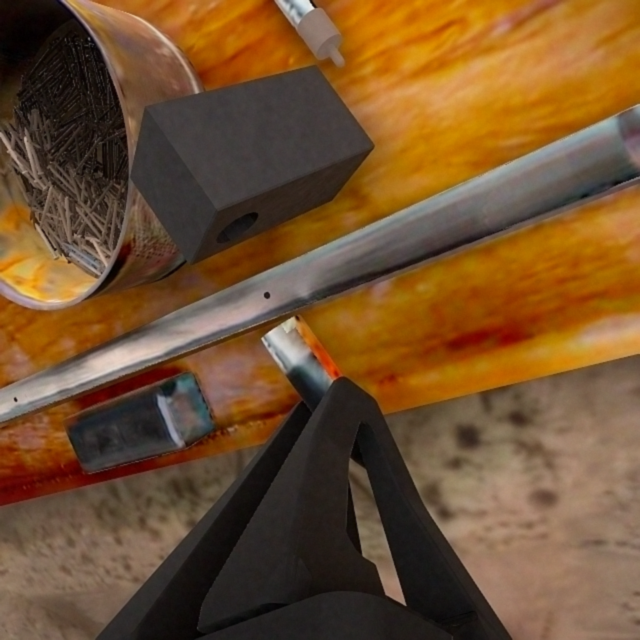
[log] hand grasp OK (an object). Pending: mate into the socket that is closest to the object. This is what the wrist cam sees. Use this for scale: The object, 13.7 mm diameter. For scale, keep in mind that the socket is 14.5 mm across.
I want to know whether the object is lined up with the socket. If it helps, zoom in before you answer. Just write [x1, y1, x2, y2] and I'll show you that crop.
[150, 100, 430, 380]
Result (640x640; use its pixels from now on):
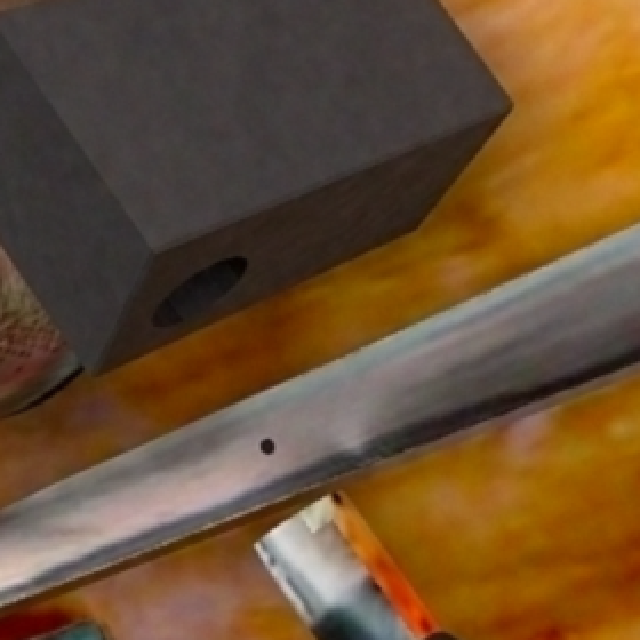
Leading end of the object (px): [296, 517]
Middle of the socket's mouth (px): [200, 292]
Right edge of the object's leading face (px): [340, 486]
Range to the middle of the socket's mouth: 15.3 cm
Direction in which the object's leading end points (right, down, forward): [-0.57, -0.82, 0.08]
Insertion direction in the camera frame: [-0.57, -0.82, 0.07]
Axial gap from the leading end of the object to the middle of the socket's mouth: 2.95 cm
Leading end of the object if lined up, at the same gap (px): [335, 486]
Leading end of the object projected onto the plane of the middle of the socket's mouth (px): [165, 328]

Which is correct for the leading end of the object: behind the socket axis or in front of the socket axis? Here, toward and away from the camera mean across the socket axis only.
Behind

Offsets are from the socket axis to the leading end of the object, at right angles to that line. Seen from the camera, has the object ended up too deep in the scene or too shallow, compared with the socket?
Too deep

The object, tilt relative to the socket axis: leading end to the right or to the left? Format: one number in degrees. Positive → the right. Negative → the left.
0
